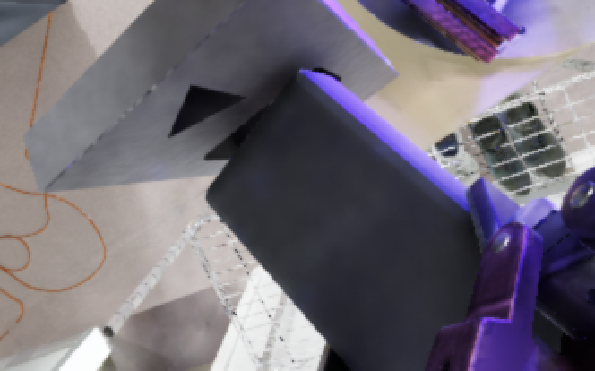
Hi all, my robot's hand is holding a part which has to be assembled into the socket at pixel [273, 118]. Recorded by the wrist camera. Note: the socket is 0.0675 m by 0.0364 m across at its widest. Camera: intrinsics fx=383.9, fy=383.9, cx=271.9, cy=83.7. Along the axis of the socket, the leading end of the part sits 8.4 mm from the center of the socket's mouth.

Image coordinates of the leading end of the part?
(263, 130)
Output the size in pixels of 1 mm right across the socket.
2.2
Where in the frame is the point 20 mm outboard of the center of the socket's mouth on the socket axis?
(296, 156)
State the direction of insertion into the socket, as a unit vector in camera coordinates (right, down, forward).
[-0.49, -0.78, 0.39]
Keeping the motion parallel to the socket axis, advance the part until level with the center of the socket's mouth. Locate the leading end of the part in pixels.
(254, 113)
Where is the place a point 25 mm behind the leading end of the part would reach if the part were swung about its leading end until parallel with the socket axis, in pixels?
(296, 185)
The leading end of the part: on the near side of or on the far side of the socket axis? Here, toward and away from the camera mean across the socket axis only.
near side
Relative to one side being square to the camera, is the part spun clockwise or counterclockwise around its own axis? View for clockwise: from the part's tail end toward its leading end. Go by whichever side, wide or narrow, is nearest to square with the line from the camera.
counterclockwise
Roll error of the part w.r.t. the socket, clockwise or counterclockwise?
counterclockwise
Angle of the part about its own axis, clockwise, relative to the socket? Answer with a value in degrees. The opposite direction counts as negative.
-3
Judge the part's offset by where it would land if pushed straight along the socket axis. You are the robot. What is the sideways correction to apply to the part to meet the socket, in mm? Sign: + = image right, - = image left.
+6.3 mm
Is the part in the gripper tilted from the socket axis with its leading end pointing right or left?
left
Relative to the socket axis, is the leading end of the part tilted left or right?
left
